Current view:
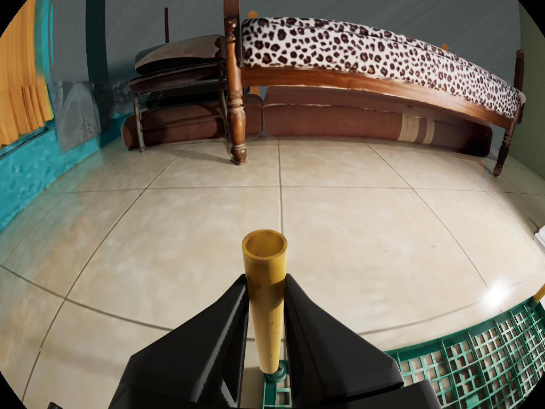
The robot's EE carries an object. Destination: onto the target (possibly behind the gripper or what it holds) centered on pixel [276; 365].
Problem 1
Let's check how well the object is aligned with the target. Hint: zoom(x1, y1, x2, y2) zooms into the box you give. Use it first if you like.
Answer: zoom(220, 309, 320, 409)
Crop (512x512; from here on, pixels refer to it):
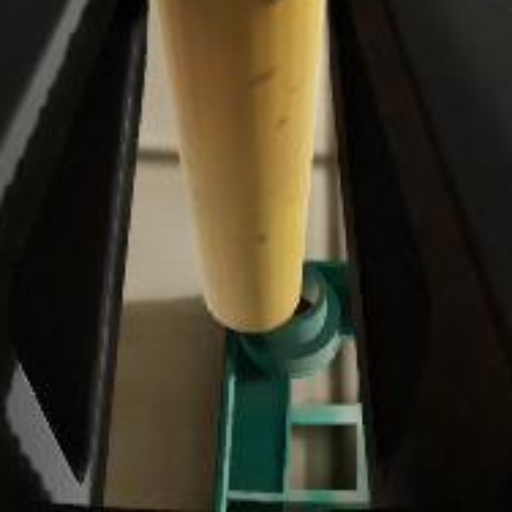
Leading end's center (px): (251, 290)
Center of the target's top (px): (288, 290)
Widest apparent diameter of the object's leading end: 96 px
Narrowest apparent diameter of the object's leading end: 84 px
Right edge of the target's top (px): (327, 290)
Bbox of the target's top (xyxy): [251, 257, 326, 324]
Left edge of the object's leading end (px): (203, 289)
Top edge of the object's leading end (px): (252, 248)
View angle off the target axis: 14 degrees
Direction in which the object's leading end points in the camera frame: [0.00, 0.85, 0.53]
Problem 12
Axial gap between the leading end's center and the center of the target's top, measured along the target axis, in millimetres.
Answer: Can't tell exactly when looking along the axis: roughly 0 to 8 mm. A look from the side would settle it.
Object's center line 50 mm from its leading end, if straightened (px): (244, 221)
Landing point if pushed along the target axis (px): (252, 293)
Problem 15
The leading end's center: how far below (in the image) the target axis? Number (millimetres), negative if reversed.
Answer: 0.5
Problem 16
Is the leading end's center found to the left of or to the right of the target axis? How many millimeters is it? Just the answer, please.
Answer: Left, 7.5 mm
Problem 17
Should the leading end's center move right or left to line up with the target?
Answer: Right
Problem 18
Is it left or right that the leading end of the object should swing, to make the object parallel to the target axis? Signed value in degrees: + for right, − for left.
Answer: 1
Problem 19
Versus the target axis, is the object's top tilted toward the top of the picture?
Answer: Yes
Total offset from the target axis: 7.5 mm
